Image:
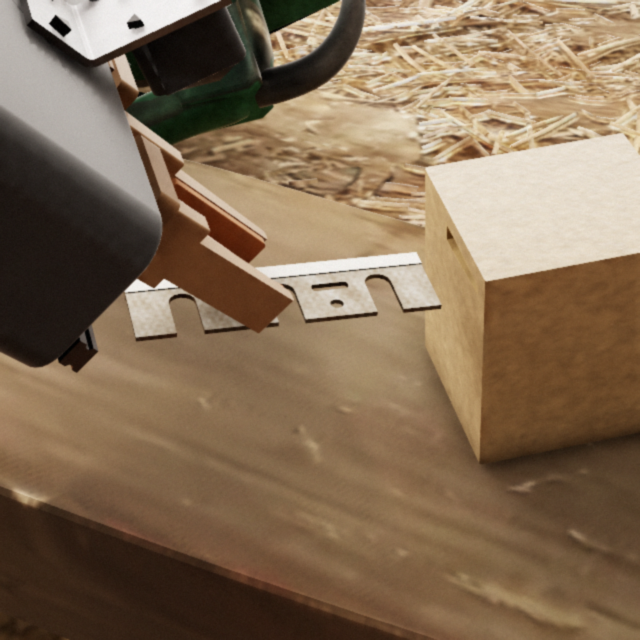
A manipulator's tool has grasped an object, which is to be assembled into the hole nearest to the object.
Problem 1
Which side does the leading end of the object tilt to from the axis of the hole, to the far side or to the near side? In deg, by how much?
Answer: 4 degrees to the far side
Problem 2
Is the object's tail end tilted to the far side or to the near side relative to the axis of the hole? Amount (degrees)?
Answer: 4 degrees to the near side
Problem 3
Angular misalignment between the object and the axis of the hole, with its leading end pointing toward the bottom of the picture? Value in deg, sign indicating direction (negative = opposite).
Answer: 5
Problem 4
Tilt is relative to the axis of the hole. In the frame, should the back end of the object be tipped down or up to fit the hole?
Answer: down
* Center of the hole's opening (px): [460, 259]
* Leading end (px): [428, 280]
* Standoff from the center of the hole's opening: 10 mm
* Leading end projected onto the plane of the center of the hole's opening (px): [462, 274]
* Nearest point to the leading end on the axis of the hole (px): [426, 265]
